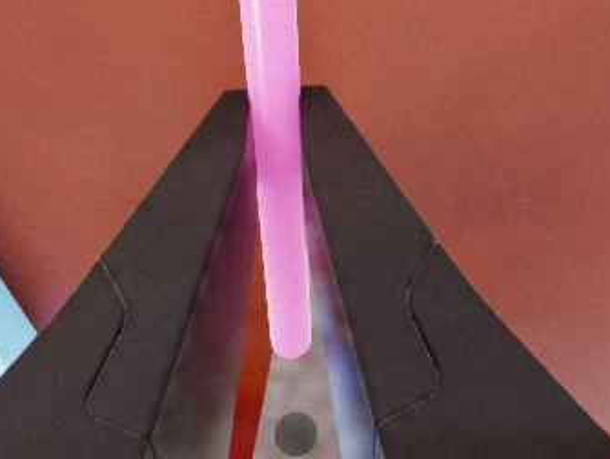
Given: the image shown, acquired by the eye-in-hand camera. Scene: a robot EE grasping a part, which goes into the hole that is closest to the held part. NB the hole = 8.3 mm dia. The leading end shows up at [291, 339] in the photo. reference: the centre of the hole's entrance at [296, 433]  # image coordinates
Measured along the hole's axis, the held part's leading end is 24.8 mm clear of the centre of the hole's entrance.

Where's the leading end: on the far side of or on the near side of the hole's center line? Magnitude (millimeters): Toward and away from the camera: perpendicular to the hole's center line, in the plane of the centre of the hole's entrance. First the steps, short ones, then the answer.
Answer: Leading end at [291, 339], hole at [296, 433]
Gap along the axis ≈ 24.8 mm
Pushed straight in, it lands at [294, 419]
Its miss has a component of 13.9 px to the far side
Scale that way ≈ 5.3 px/mm
Offset = 13.9 / 5.3 = 2.6 mm
So: 2.6 mm to the far side

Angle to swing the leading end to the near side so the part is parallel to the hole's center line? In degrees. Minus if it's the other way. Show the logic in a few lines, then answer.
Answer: If it were straight, the part would be seen about 35° from end-on
It's seen about 36° from end-on
Its back end leans 36 - 35 = 1° to the far side, so its leading end points to the near side
So: -1
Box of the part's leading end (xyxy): [270, 321, 311, 358]
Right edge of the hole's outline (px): [317, 431]
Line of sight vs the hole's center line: 29 degrees
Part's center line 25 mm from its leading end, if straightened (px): [286, 239]
